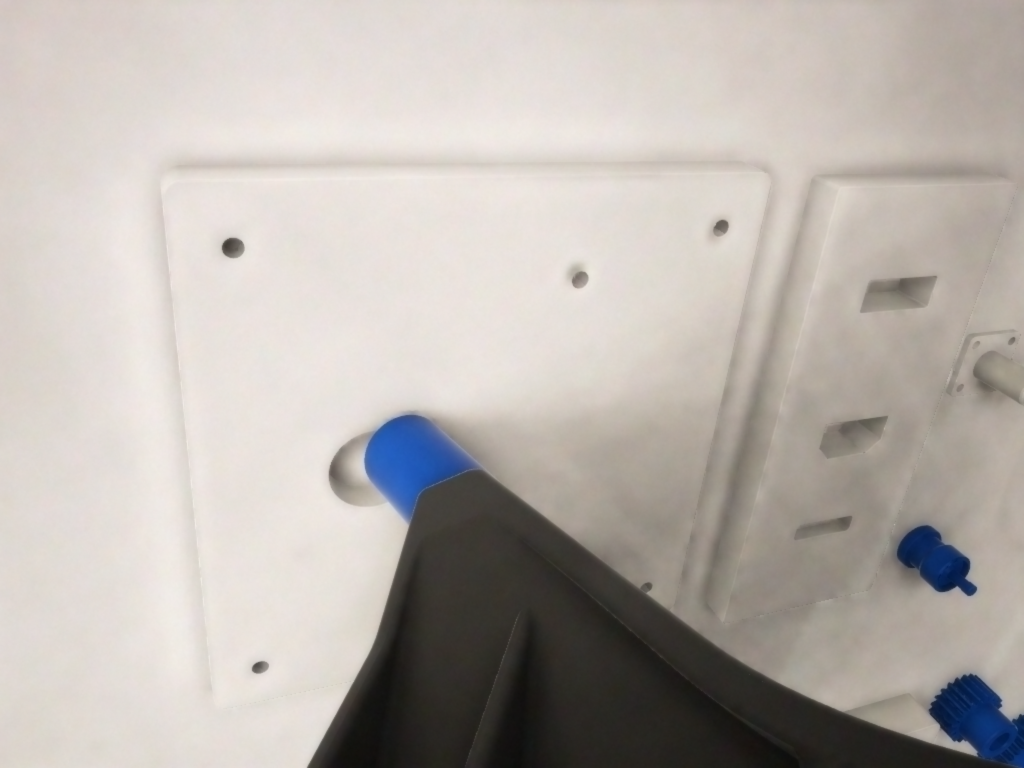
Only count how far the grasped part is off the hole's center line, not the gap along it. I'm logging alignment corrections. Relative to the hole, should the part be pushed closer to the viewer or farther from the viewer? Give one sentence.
It should be pushed farther from the viewer.
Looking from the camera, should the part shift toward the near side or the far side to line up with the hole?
Far side
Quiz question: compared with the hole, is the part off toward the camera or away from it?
Toward it
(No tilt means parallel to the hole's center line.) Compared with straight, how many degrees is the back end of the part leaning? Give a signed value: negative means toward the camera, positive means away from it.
-4°
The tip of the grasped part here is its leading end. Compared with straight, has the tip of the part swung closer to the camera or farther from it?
farther
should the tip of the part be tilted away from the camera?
no
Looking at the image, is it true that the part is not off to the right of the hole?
No
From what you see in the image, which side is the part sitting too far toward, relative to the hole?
The right
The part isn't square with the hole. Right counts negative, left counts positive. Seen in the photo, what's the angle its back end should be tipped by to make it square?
10°
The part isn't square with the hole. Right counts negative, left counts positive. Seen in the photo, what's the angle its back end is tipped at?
-10°
